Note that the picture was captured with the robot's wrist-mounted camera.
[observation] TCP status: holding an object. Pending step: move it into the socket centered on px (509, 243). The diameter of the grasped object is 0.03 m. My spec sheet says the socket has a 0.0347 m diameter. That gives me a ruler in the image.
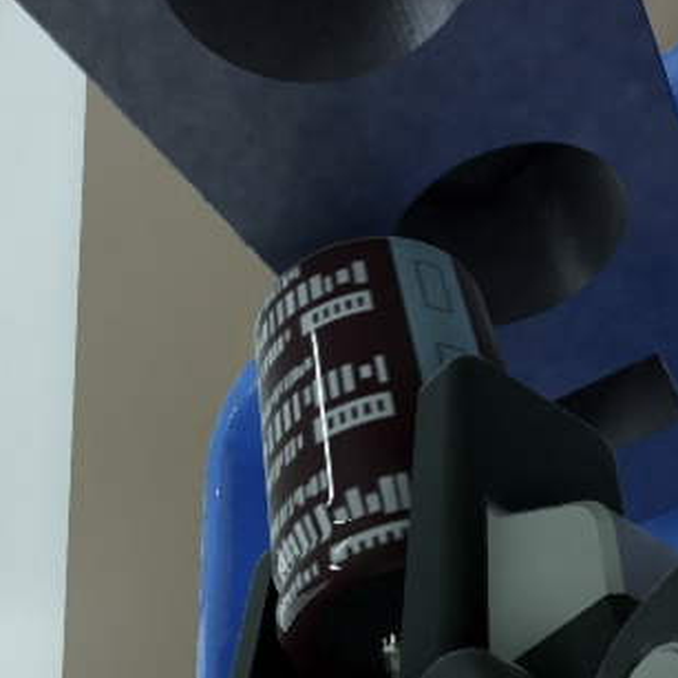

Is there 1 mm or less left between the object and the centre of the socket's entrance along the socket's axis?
No
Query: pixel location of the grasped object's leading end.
(369, 321)
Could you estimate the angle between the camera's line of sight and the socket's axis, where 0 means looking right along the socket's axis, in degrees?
47°
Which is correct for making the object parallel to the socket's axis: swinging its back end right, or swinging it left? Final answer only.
Right
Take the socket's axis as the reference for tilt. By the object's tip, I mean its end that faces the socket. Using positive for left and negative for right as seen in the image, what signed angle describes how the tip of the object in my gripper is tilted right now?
-2°
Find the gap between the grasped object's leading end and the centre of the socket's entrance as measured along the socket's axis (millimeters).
9.7 mm
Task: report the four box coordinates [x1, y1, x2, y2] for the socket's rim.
[387, 142, 627, 327]
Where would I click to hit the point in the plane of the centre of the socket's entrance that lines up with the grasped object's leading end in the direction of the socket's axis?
(355, 270)
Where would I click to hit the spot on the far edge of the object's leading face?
(399, 391)
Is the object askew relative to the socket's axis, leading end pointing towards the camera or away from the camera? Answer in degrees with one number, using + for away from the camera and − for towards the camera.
5
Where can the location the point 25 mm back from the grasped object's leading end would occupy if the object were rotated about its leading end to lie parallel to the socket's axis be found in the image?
(412, 480)
